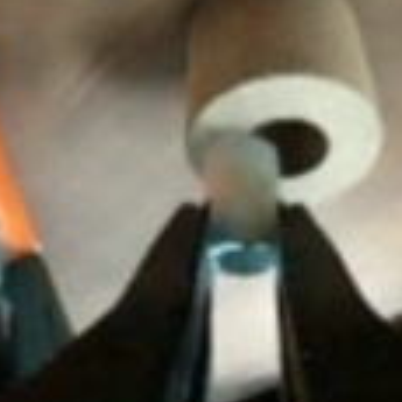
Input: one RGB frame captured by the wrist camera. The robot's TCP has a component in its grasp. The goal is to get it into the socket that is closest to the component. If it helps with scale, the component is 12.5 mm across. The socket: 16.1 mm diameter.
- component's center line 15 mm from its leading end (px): [243, 231]
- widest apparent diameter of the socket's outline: 92 px
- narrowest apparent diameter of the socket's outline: 61 px
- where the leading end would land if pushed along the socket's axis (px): [240, 151]

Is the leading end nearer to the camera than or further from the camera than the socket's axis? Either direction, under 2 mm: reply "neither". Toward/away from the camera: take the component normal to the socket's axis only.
neither

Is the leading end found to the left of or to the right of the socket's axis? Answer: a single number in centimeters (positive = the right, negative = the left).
-0.8

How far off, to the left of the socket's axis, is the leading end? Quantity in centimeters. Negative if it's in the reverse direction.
0.8
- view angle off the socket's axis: 48.3 deg
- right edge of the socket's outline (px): [330, 146]
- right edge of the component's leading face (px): [277, 152]
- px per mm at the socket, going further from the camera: 3.8
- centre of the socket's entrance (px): [284, 150]
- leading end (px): [241, 154]

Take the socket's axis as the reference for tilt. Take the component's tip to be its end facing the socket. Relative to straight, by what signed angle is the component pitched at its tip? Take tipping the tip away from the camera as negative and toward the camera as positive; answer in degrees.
+6.2°

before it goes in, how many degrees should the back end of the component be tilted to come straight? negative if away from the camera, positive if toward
+6.2°
